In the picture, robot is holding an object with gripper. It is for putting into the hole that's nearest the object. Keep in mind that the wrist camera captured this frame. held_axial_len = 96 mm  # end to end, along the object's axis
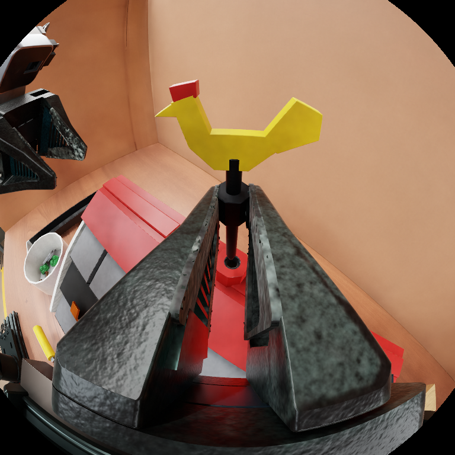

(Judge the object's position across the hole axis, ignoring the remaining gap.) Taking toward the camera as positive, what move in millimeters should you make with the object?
-2.1 mm

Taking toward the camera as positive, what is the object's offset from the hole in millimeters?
2.1 mm

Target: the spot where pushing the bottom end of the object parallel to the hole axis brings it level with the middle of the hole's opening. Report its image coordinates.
x=229, y=264

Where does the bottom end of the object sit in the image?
x=230, y=258

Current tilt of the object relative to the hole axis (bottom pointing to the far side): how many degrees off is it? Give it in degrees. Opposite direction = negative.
+1

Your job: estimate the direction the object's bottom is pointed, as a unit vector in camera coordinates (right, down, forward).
[0.00, 0.62, 0.78]

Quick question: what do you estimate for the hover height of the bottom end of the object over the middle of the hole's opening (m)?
0.0080

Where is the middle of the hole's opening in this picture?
x=232, y=261

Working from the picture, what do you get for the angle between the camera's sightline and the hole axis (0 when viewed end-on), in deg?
29

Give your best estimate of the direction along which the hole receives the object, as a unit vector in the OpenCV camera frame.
[-0.07, 0.62, 0.78]

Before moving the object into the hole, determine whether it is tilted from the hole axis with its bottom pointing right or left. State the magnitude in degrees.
4 degrees right

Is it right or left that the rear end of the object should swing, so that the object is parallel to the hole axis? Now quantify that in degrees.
4 degrees right

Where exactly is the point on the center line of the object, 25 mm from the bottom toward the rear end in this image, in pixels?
x=231, y=234

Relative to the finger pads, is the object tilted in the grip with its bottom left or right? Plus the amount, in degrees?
0 degrees

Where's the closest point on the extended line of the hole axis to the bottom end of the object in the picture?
x=233, y=255
